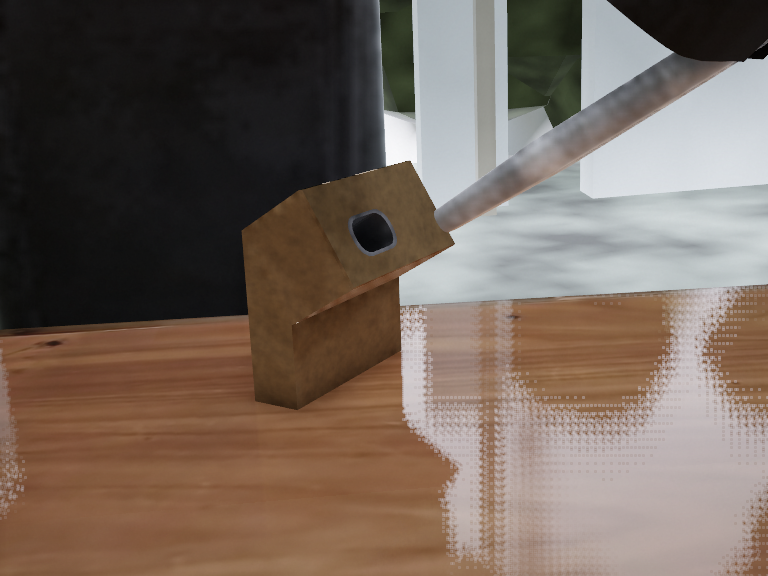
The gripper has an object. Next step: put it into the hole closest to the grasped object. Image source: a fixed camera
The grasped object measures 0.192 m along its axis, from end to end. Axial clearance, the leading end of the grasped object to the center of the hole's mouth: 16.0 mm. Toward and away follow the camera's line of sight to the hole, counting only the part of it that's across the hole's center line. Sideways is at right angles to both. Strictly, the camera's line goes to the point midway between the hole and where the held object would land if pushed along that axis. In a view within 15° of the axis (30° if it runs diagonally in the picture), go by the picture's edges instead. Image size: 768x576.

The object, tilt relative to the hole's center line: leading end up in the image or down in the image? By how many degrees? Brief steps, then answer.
Leading end at [446, 219]
50 mm back along its center line: [628, 105]
If it were straight, that would be at [630, 109]
The difference has a component of 3.7 px up in the image
At about 4.95 px/mm, that's 3.7 / 4.95 = 0.7 mm
Its rear end leans asin(0.7 / 50) = 1° that way, so its leading end points down in the image
Final answer: Down, 1 degree

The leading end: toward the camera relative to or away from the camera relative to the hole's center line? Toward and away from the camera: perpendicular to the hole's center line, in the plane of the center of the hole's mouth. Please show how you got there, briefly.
Leading end at [446, 219], hole at [373, 232]
Gap along the axis ≈ 16.0 mm
Pushed straight in, it lands at [397, 248]
Its miss has a component of 11.9 px away from the camera
Scale that way ≈ 2.35 px/mm
Offset = 11.9 / 2.35 = 5.1 mm
Final answer: Away

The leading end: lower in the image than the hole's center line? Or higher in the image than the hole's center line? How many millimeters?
Lower, 6.4 mm
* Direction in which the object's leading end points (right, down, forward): [-0.70, 0.42, 0.58]
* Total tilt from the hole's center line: 1 degree
